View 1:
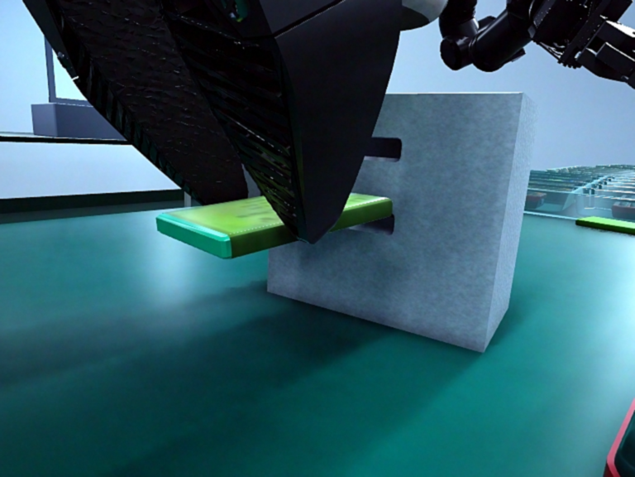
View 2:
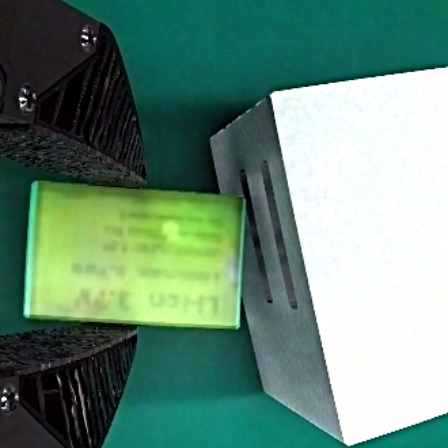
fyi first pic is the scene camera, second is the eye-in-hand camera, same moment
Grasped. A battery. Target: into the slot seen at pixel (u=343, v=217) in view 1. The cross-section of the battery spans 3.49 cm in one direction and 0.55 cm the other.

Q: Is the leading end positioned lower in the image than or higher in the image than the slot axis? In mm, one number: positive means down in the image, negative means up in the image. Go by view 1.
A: -4.8
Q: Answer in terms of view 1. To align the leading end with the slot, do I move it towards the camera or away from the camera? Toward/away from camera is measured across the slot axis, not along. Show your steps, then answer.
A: View 1: leading end at (350, 200), slot at (343, 217)
View 2: leading end at (241, 263), slot at (255, 236)
Let g be the gap along the axis, d the offset away from view 1's camera, and s the offset downward in view 1
s ≈ -4.8 mm
In view 1 it looks -3.4 mm out along the axis: 0.49 g + 0.87 d + 0.03 s = -3.4
In view 2 it looks 5.0 mm out along the axis: 0.97 g + 0.07 d + 0.23 s = 5.0
Solving: g = 6.8 mm, d = -7.6 mm
Answer: Away
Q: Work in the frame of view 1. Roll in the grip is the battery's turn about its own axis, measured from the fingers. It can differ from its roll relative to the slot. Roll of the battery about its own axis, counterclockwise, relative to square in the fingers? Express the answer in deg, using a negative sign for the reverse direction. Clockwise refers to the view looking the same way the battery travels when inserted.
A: 1
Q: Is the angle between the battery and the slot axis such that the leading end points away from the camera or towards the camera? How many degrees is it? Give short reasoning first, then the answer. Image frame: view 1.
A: Leading end at (350, 200)
50 mm back along its center line: (208, 230)
If it were straight, that would be at (245, 220)
The difference has a component of 44.6 px away from the camera
At about 3.12 px/mm, that's 44.6 / 3.12 = 14.3 mm
Its back end leans asin(14.3 / 50) = 17° that way, so its leading end points towards the camera
Answer: Towards, 17°
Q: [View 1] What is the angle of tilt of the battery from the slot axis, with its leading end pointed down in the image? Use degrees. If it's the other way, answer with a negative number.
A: 0
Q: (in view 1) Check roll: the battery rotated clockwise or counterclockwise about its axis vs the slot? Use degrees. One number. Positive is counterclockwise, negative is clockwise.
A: 2
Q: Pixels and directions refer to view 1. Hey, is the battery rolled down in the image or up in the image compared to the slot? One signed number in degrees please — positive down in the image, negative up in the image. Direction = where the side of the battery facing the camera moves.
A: -2
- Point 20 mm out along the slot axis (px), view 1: (311, 225)
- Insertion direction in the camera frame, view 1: [0.53, -0.16, 0.83]
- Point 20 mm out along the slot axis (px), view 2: (184, 252)
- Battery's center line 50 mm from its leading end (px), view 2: (50, 250)
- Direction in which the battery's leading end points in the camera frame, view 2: [0.94, 0.07, 0.33]
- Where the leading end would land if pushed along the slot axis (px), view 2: (266, 257)
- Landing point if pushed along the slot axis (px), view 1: (360, 198)
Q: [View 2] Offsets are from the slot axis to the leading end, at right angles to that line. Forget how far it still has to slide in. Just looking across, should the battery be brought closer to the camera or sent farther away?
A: farther away
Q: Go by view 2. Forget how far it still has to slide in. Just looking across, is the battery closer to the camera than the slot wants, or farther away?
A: closer
